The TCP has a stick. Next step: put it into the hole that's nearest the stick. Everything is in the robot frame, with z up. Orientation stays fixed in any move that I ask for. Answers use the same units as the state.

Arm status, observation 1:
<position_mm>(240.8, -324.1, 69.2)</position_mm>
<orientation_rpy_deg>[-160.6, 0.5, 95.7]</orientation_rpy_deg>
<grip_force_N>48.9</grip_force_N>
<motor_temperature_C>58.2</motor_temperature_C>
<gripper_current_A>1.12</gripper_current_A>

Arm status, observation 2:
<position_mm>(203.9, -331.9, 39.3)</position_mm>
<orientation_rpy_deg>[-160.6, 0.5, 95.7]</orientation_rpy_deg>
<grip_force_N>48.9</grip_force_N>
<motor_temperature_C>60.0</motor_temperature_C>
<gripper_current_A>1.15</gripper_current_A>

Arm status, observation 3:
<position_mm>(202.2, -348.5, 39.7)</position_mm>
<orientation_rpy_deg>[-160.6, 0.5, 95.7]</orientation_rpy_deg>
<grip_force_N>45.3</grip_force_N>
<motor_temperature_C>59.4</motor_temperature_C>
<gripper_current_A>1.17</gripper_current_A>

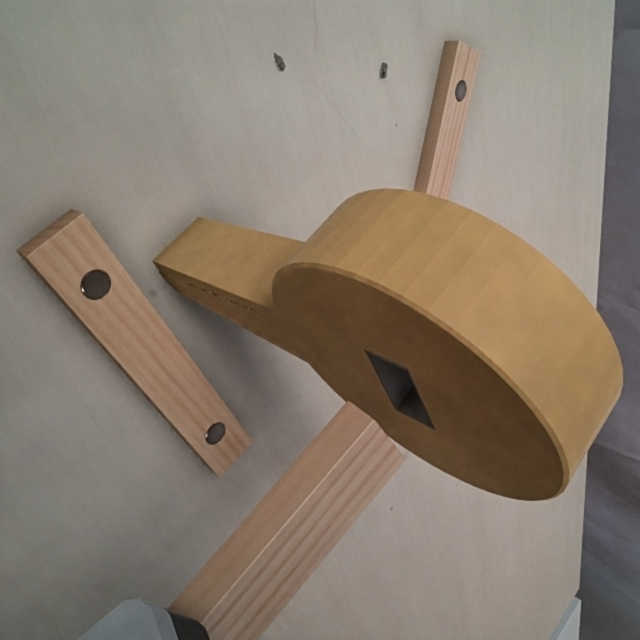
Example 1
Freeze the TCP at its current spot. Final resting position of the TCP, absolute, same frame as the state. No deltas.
(202.2, -348.5, 39.7)
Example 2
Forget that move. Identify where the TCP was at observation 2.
(203.9, -331.9, 39.3)
